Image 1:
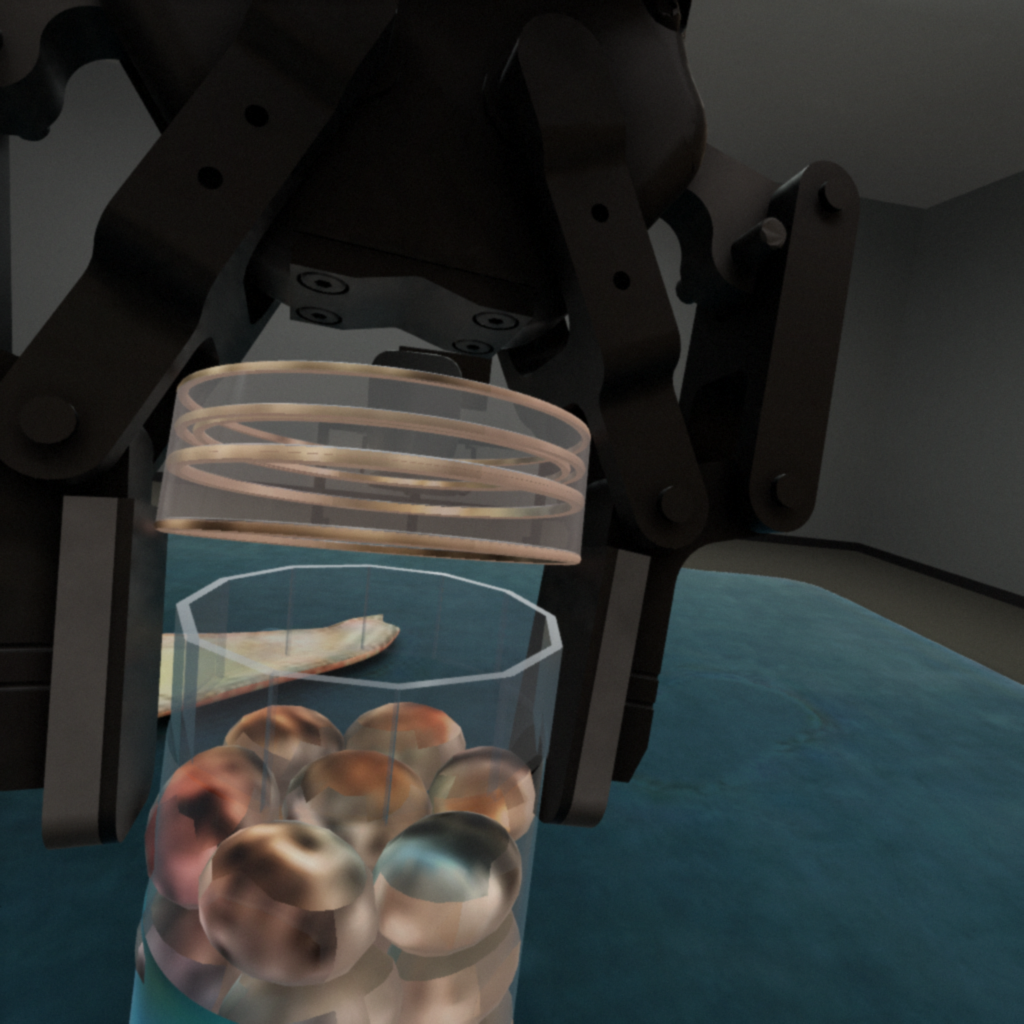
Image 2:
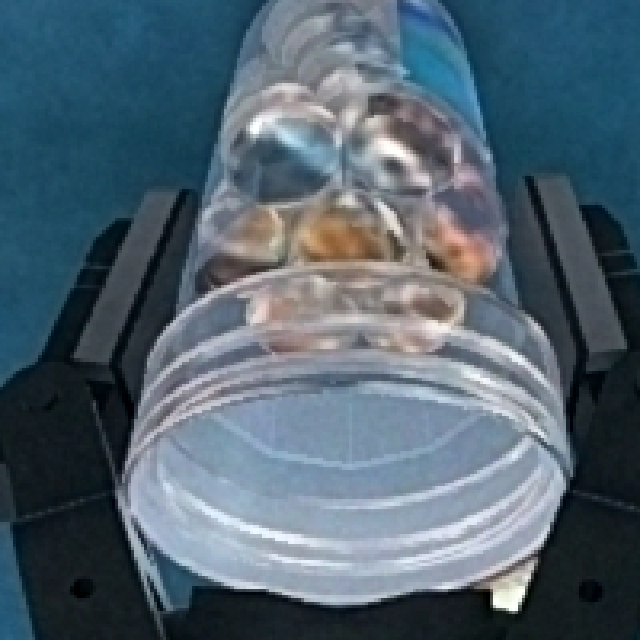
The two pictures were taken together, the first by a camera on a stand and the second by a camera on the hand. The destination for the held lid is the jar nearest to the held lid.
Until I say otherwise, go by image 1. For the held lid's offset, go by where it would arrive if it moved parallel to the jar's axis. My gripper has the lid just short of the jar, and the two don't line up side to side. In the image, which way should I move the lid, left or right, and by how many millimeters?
Right, 1 mm
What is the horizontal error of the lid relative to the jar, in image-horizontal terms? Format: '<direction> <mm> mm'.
left 1 mm
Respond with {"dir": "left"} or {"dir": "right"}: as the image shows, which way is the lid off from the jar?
{"dir": "left"}
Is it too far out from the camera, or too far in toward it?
Too far out from the camera, 5 mm.
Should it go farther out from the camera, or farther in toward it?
Farther in toward the camera, 5 mm.
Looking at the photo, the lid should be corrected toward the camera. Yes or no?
Yes
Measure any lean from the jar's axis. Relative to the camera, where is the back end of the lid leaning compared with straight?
Away from the camera
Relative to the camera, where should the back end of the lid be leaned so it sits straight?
Toward the camera
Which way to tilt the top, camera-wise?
Toward the camera.
